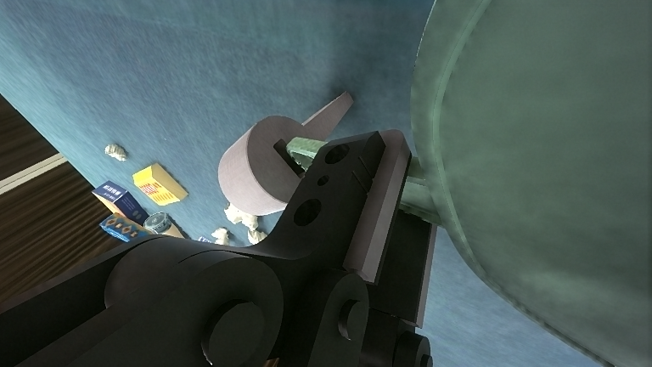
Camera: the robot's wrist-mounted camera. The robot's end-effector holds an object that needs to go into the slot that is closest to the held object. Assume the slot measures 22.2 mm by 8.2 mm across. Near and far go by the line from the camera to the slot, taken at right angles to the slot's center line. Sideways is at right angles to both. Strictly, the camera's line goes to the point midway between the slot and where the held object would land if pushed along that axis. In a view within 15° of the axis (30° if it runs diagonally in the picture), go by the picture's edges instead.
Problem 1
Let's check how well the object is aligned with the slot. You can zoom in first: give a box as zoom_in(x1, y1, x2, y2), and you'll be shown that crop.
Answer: zoom_in(250, 100, 350, 200)
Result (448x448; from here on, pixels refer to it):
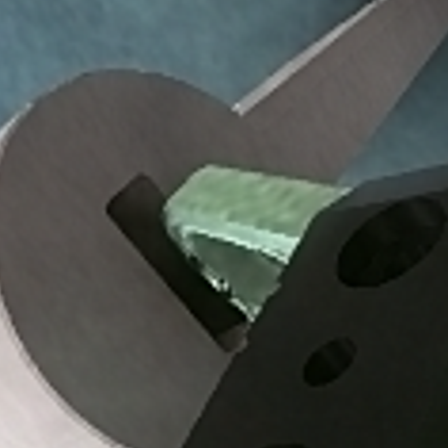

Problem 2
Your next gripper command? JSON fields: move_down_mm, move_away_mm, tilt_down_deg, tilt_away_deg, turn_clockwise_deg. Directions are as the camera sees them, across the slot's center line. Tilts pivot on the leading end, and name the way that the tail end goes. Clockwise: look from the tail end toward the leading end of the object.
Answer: {"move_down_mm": 1.2, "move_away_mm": -1.0, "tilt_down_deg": -21, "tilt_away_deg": 19, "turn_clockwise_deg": 9}

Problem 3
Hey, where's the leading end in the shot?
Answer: (204, 241)

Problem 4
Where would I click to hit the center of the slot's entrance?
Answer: (186, 264)

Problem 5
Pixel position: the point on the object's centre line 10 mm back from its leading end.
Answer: (250, 255)

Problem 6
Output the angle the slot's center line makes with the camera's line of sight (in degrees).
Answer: 40

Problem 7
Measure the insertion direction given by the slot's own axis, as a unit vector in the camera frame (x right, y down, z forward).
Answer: [-0.66, 0.24, 0.71]

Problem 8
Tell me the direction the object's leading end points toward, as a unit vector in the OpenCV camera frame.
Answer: [-0.59, -0.24, 0.77]

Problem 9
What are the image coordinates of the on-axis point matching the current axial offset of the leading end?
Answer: (204, 254)

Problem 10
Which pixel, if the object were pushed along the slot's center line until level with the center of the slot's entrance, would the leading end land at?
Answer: (186, 251)

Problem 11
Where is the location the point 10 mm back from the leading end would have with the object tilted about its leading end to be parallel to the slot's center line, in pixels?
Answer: (258, 210)
